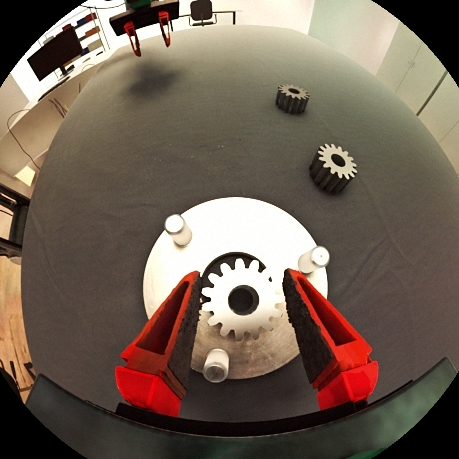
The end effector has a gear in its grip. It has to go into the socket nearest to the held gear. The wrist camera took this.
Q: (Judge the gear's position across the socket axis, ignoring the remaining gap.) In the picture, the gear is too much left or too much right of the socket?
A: Too much right
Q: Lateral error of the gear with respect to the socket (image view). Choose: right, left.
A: Right
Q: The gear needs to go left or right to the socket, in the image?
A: Left
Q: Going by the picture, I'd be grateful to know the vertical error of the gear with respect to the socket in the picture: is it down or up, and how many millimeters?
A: Down, 8.7 mm
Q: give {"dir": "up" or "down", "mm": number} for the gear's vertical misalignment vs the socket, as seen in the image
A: {"dir": "down", "mm": 8.7}
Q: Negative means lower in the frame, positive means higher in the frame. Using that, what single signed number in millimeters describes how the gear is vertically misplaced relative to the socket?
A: -8.7 mm
